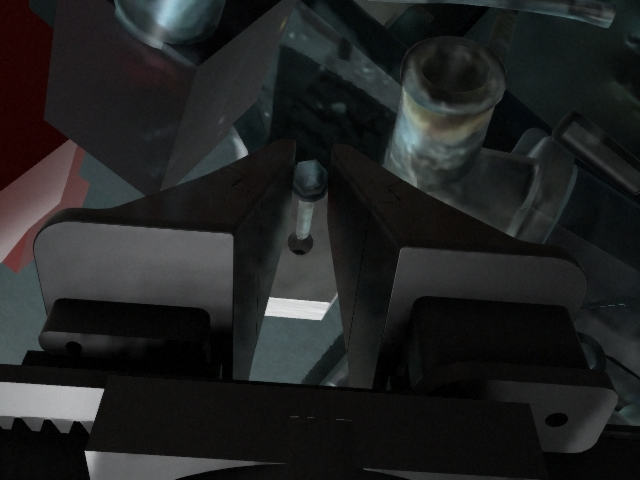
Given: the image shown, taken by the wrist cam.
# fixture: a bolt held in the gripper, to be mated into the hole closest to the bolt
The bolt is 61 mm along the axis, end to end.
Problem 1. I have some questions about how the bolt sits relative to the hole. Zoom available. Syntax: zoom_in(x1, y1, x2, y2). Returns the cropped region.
zoom_in(270, 180, 370, 280)
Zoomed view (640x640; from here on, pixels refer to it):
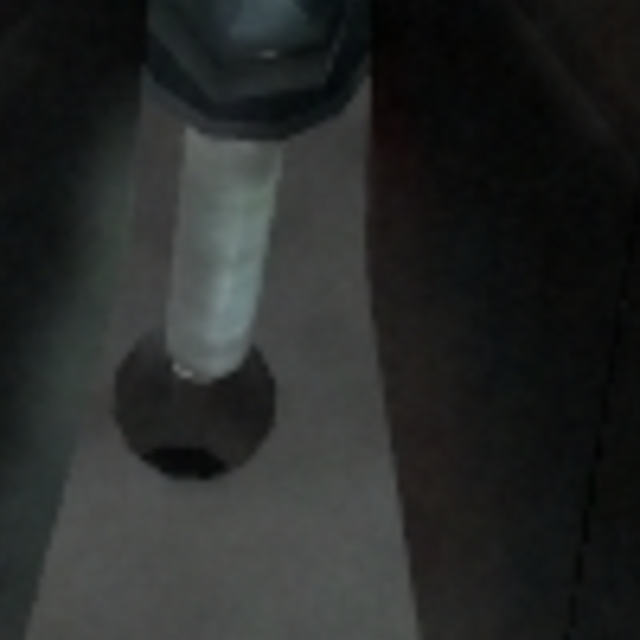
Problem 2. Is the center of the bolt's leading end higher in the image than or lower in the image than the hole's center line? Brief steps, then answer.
Leading end at (207, 340), hole at (194, 399)
Gap along the axis ≈ 6.6 mm
Pushed straight in, it lands at (203, 369)
Its miss has a component of 30.3 px up in the image
Scale that way ≈ 18.7 px/mm
Offset = 30.3 / 18.7 = 1.6 mm
So: Higher
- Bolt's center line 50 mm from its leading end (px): (246, 46)
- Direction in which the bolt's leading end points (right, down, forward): [-0.05, 0.23, 0.97]
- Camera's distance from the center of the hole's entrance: 23.7 cm
